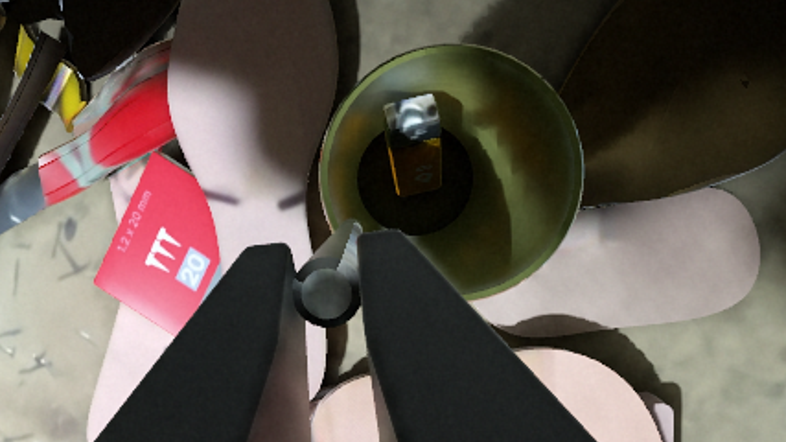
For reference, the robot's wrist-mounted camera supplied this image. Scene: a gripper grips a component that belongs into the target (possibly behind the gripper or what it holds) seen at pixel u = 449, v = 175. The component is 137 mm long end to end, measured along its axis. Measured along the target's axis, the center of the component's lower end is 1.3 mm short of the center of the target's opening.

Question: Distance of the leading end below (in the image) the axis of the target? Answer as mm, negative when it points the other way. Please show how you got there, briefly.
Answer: Leading end at (351, 229), target at (449, 175)
Gap along the axis ≈ 1.3 mm
Pushed straight in, it lands at (351, 228)
Its miss has a component of 53.7 px down in the image
Scale that way ≈ 3.5 px/mm
Offset = 53.7 / 3.5 = 15.3 mm
=> 15.3
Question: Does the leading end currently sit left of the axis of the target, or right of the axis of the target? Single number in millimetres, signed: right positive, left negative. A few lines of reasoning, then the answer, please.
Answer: Leading end at (351, 229), target at (449, 175)
Gap along the axis ≈ 1.3 mm
Pushed straight in, it lands at (351, 228)
Its miss has a component of 97.3 px left
Scale that way ≈ 3.53 px/mm
Offset = 97.3 / 3.53 = 27.6 mm
=> -27.6
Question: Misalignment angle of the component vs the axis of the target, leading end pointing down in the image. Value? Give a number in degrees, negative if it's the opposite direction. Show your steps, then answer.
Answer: Leading end at (351, 229)
50 mm back along its center line: (348, 238)
If it were straight, that would be at (349, 244)
The difference has a component of 5.7 px up in the image
At about 4.68 px/mm, that's 5.7 / 4.68 = 1.2 mm
Its rear end leans asin(1.2 / 50) = 1° that way, so its leading end points down in the image
=> 1
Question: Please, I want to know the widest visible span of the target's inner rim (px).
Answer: 252 px
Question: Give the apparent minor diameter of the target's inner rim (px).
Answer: 245 px
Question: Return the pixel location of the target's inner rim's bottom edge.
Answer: (447, 298)
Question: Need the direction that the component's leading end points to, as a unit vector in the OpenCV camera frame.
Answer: [0.10, -0.04, 0.99]
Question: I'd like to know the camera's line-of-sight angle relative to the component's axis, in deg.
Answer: 2 degrees
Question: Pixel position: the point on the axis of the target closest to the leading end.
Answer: (450, 175)
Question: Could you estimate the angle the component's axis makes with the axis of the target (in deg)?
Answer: 1 degree
